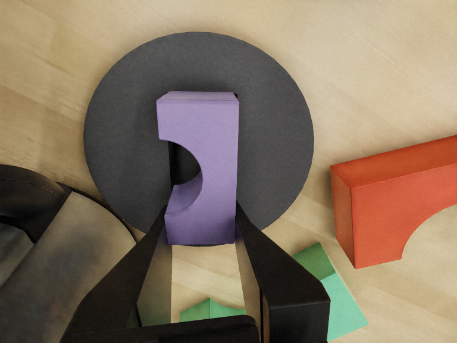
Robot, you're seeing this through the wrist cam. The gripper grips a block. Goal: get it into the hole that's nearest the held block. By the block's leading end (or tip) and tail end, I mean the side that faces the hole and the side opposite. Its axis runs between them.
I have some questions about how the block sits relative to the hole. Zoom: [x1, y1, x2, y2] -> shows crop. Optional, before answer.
[80, 50, 360, 330]
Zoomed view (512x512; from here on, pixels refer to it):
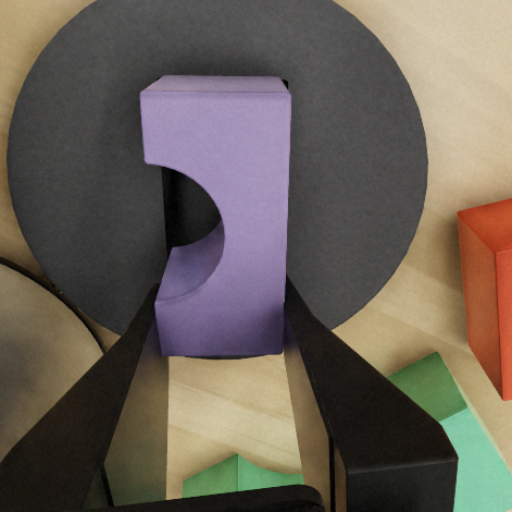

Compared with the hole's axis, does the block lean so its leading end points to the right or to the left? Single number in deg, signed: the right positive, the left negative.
1

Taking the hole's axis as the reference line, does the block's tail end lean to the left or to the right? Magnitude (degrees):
Left, 1 degree

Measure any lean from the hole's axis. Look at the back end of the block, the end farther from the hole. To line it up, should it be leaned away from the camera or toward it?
Away

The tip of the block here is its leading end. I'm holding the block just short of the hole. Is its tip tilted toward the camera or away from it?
Away from the camera.

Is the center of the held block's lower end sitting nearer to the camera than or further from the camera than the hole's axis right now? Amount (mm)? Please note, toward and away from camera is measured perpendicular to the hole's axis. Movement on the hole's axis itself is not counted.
Nearer, 3.6 mm

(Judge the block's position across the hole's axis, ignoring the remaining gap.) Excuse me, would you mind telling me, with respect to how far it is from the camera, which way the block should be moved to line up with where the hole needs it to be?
Farther from the camera

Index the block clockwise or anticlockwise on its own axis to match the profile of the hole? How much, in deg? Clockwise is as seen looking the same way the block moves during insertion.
0 degrees
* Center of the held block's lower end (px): [223, 193]
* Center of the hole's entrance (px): [223, 198]
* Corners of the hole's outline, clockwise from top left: [155, 77], [288, 79], [279, 295], [169, 296]
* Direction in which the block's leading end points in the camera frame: [-0.05, -0.36, 0.93]
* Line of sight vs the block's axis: 18 degrees
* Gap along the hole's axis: 4.5 mm
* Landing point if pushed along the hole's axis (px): [223, 188]
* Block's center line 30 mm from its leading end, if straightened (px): [221, 234]
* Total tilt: 4 degrees
